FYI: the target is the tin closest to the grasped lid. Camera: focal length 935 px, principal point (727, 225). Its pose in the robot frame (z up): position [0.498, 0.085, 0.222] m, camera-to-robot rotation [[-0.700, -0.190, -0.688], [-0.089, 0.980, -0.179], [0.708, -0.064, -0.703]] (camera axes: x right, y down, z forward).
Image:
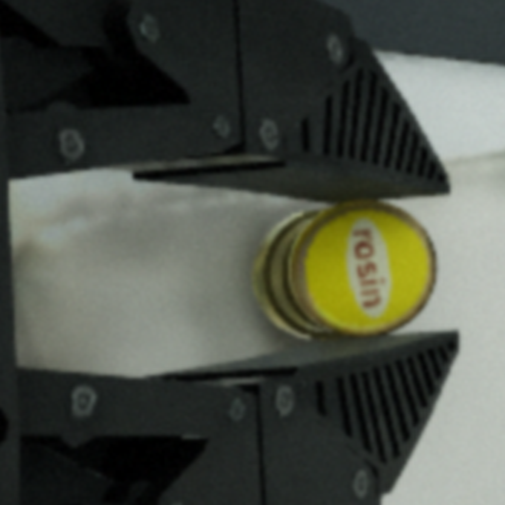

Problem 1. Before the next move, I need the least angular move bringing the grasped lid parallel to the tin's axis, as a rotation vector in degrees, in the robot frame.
[3, -15, 0]
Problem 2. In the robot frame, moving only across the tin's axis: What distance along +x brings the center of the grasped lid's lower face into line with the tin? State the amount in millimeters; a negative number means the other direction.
2.1
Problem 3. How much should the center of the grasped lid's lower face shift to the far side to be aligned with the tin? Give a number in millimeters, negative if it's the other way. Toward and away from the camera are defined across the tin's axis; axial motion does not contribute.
-2.3
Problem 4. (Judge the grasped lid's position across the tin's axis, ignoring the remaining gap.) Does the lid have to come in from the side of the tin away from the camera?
Yes
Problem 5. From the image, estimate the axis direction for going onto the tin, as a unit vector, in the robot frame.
[0.00, 0.00, -1.00]
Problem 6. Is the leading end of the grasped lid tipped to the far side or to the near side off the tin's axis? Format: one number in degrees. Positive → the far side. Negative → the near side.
16
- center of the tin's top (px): (343, 272)
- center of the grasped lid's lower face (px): (362, 269)
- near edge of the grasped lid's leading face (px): (288, 274)
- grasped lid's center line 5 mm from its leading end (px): (365, 268)
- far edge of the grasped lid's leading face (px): (430, 264)
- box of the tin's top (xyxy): [281, 213, 400, 332]
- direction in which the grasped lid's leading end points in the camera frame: [-0.49, 0.07, 0.87]
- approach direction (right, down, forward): [-0.71, 0.06, 0.70]
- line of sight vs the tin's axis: 23°
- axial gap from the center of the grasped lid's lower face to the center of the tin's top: 4.5 mm
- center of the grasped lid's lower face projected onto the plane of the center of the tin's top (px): (353, 269)
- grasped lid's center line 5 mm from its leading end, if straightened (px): (372, 268)
